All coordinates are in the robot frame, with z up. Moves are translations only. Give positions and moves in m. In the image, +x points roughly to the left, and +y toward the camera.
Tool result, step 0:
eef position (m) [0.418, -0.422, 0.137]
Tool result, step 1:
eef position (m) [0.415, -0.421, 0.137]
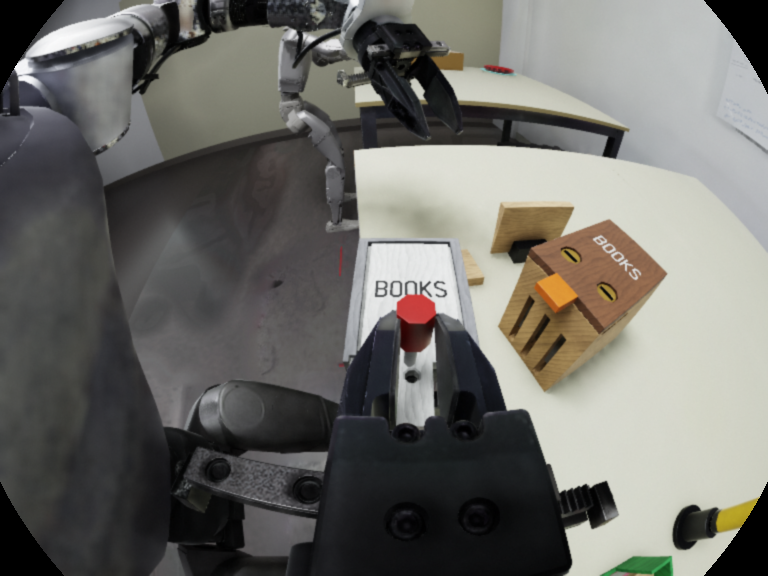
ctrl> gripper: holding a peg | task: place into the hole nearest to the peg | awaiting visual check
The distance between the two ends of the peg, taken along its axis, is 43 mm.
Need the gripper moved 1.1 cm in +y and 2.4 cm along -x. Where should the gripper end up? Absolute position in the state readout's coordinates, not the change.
[0.391, -0.410, 0.137]
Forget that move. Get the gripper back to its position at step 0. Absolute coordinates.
[0.418, -0.422, 0.137]
